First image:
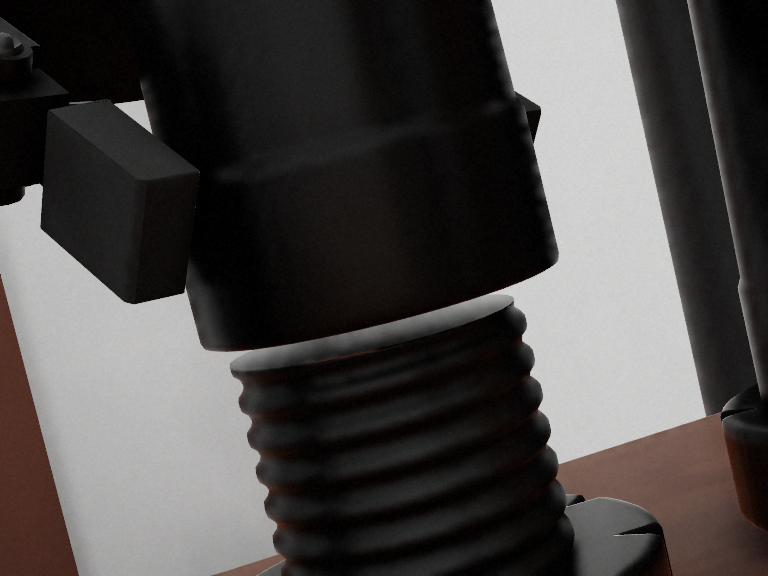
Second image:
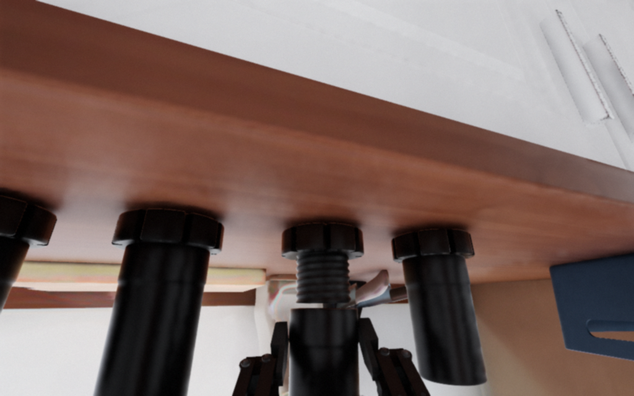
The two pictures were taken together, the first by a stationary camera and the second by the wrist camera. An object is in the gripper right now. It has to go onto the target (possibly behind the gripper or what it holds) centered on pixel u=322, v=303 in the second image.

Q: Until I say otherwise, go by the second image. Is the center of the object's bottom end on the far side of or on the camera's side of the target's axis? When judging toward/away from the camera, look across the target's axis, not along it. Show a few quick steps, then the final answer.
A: The second image: leading end at x=323, y=308, target at x=322, y=303
The first image: leading end at x=381, y=302, target at x=372, y=329
Let g be the gap along the axis, d the offset away from the second image's camera, and s the offset to the right in the second image
s ≈ 0.5 mm
In the second image it looks 3.0 mm out along the axis: 1.0 g = 3.0
In the first image it looks 1.8 mm across the axis (right is positive): 0.63 d + 0.78 s = 1.8
Solving: g = 3.0 mm, d = 2.2 mm
=> far side
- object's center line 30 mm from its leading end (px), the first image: x=318, y=52
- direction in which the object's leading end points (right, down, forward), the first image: [0.24, 0.97, 0.10]
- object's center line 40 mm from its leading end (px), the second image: x=324, y=381
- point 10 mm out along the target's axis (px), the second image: x=323, y=320
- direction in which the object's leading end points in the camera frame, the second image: [0.00, -0.93, 0.37]
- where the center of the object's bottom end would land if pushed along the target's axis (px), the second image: x=323, y=303
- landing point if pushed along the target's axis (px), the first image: x=386, y=327
